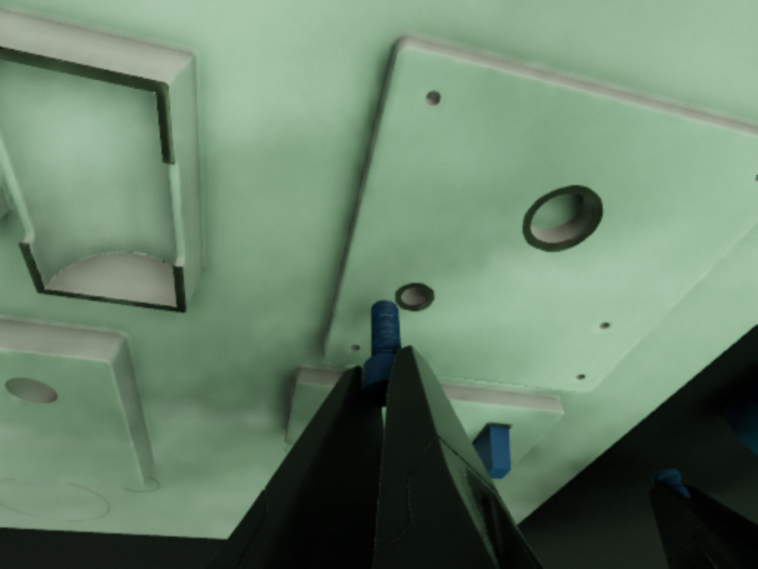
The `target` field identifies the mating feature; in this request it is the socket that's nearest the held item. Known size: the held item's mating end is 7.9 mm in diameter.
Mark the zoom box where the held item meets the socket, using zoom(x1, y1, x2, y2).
zoom(270, 160, 510, 400)
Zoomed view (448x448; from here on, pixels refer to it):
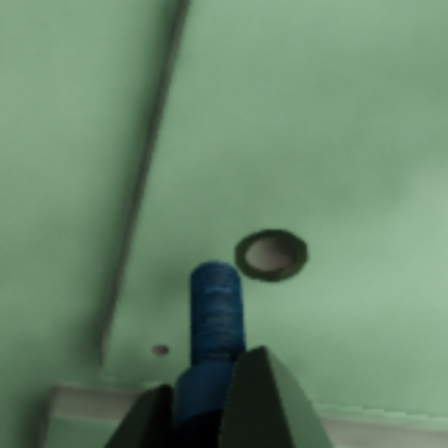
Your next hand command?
Shift the held item 0.0093 m right and 0.0095 m away from the camera. Then guide it straight in.
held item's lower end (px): (215, 279)
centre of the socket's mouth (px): (271, 256)
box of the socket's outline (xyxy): [245, 237, 296, 274]
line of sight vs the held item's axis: 47°
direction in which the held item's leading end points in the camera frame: [-0.02, -0.69, 0.72]
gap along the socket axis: 0.0135 m
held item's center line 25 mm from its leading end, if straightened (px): (221, 416)
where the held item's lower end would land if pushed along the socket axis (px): (212, 220)
